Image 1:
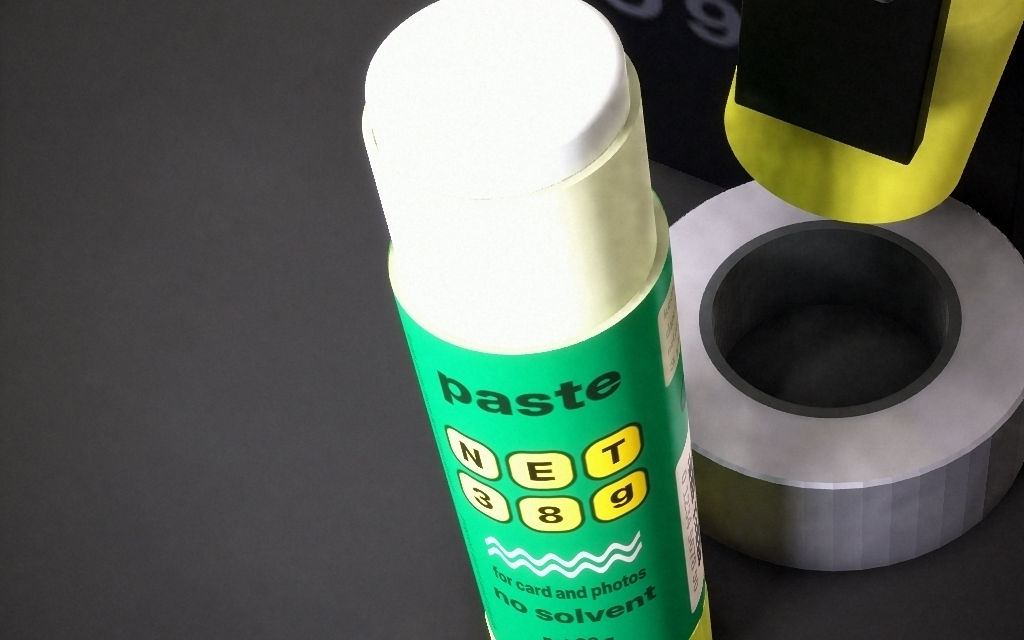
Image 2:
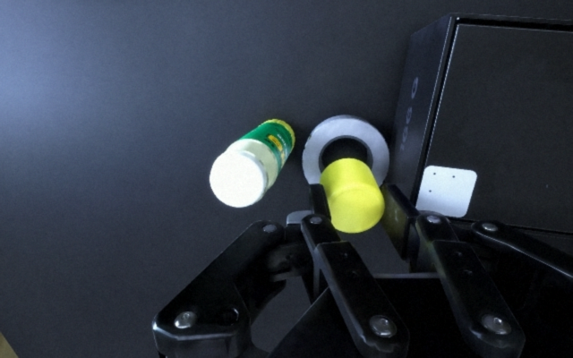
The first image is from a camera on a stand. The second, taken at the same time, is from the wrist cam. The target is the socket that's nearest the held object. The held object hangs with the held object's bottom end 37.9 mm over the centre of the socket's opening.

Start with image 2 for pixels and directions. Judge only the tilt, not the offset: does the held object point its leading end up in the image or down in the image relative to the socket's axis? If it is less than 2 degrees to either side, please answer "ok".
up
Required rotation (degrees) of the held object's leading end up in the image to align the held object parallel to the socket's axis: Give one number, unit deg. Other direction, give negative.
-12
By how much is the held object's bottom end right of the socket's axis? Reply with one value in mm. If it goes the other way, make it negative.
-1
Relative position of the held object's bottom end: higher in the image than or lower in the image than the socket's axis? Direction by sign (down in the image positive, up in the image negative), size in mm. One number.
3
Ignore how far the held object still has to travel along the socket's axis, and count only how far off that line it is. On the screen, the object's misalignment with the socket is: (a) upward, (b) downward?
(b) downward
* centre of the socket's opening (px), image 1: x=828, y=314
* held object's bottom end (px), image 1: x=843, y=136
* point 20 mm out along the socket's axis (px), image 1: x=828, y=219
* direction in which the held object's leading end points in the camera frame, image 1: [-0.10, 0.64, 0.76]
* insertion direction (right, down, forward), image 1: [0.14, 0.64, 0.76]
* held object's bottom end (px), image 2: x=346, y=182
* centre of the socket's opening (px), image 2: x=345, y=161
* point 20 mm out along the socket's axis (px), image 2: x=346, y=169
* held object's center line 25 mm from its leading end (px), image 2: x=353, y=205
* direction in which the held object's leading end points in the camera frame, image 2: [0.01, -0.48, 0.88]
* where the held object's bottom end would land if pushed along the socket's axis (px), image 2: x=343, y=165
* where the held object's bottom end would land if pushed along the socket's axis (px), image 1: x=842, y=326
